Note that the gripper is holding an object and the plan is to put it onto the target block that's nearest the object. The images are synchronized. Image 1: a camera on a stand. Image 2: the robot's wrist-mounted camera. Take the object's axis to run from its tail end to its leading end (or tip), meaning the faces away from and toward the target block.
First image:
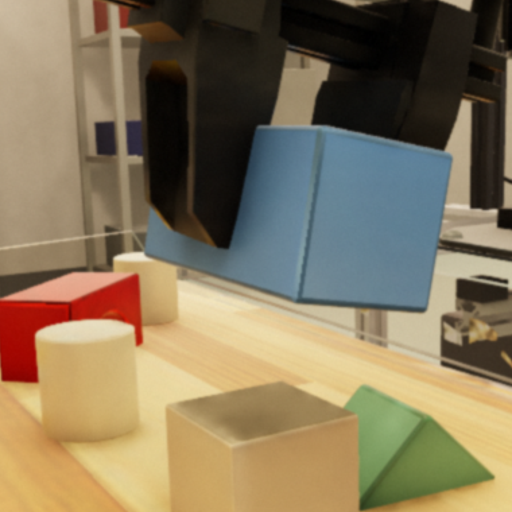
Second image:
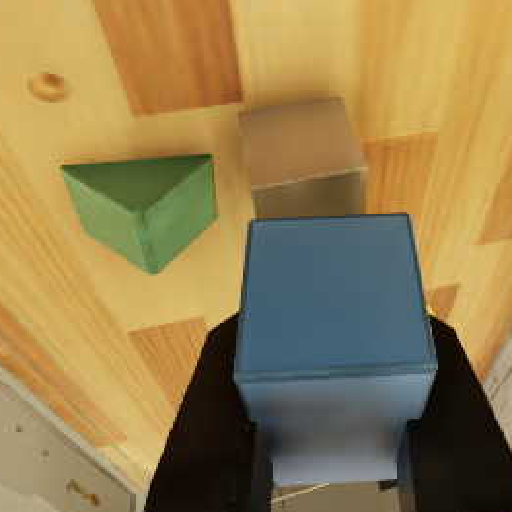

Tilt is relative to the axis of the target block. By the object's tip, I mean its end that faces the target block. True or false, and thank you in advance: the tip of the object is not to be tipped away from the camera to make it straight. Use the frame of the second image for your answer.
True
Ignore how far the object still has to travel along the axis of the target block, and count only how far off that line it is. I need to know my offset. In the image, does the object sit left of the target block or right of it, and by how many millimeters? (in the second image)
Left of it, 1 mm
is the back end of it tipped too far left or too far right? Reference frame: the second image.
left
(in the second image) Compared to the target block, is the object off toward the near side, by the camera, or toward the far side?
Toward the near side, 4 mm.
